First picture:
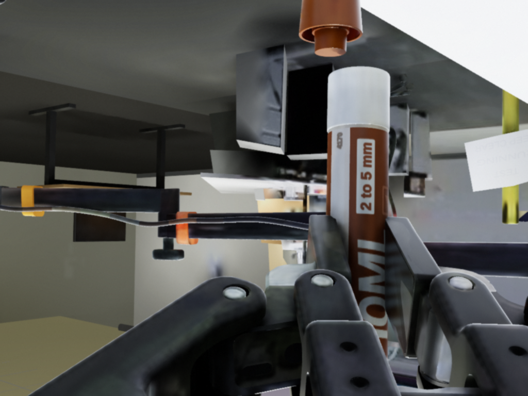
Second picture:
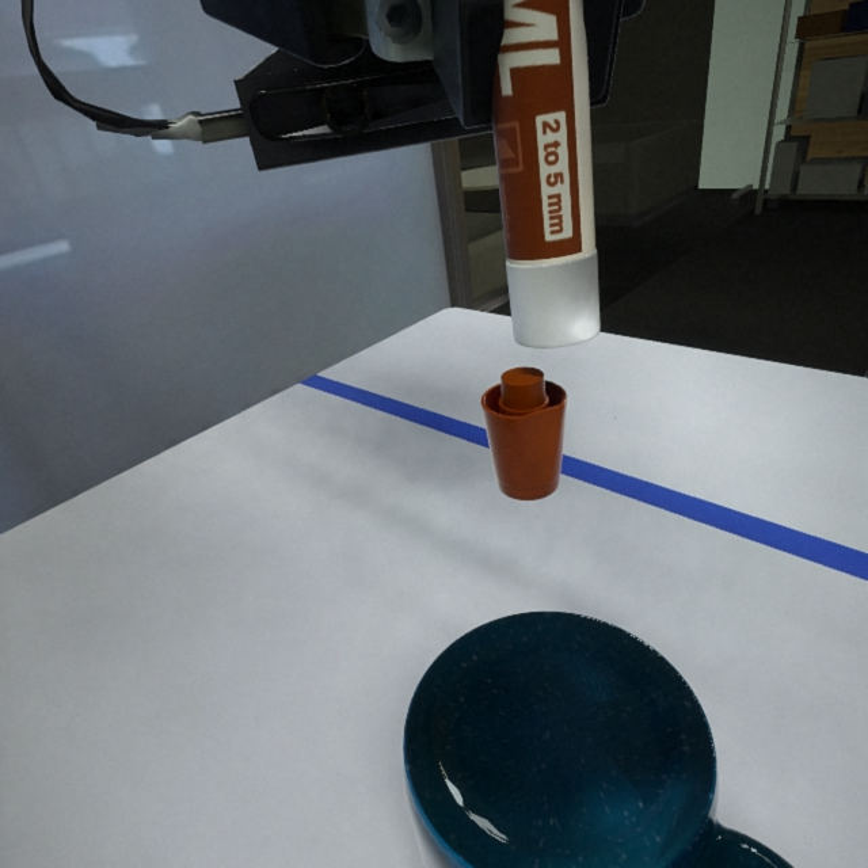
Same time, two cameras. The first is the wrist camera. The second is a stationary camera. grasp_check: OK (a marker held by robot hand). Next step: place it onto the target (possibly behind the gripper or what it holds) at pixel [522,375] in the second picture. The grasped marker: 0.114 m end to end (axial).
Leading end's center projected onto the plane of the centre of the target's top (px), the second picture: (557, 366)
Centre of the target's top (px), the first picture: (330, 52)
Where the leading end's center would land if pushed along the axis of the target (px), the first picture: (358, 51)
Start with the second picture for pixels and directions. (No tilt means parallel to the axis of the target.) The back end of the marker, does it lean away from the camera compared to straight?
Yes
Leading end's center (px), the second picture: (556, 334)
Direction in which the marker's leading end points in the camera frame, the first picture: [0.03, -0.99, 0.14]
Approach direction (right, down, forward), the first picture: [0.01, -1.00, 0.04]
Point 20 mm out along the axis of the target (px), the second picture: (517, 284)
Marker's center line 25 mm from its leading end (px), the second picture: (547, 210)
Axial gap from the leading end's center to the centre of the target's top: 7.4 mm
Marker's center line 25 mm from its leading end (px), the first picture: (357, 160)
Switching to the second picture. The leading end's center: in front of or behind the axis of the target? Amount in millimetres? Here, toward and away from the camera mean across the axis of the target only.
3.6 mm behind
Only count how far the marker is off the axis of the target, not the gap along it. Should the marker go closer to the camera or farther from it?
Closer
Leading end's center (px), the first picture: (358, 76)
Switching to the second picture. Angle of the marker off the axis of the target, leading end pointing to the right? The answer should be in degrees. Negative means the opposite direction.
3
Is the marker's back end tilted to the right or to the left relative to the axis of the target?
Left
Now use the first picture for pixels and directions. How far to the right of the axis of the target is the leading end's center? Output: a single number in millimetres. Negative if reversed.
8.3
